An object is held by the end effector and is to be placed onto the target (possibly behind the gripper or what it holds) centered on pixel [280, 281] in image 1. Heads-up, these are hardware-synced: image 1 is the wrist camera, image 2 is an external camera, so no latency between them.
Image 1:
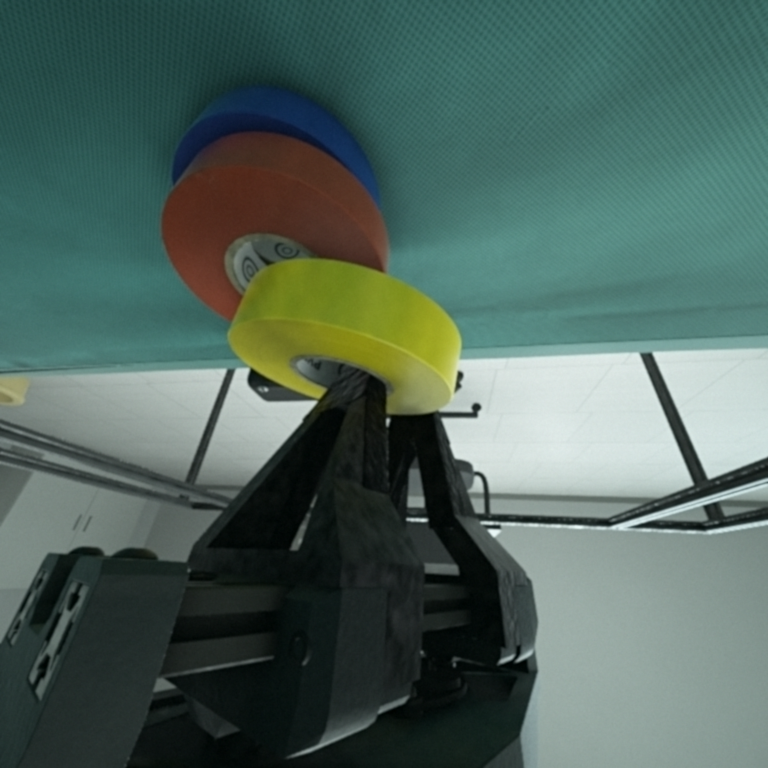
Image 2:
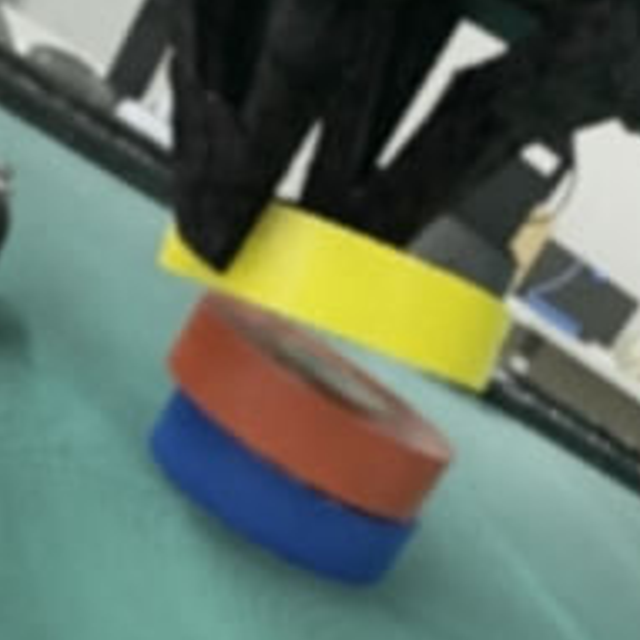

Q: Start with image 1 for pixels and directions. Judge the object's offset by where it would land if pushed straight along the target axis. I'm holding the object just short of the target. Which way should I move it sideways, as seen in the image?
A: Left.

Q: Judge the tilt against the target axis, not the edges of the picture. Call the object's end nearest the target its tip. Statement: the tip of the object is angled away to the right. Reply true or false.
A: true

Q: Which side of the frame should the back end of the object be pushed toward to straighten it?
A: Right

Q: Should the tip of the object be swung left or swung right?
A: It should be swung left.

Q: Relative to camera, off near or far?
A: Far

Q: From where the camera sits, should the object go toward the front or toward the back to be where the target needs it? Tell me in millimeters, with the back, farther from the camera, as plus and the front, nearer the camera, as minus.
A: -3.1 mm

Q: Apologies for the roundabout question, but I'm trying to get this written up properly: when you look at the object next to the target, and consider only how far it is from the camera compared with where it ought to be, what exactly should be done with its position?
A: Move it closer to the camera

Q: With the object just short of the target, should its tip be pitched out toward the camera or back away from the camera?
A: Back away from the camera

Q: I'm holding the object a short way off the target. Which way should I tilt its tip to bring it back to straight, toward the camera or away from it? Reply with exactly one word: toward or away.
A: away
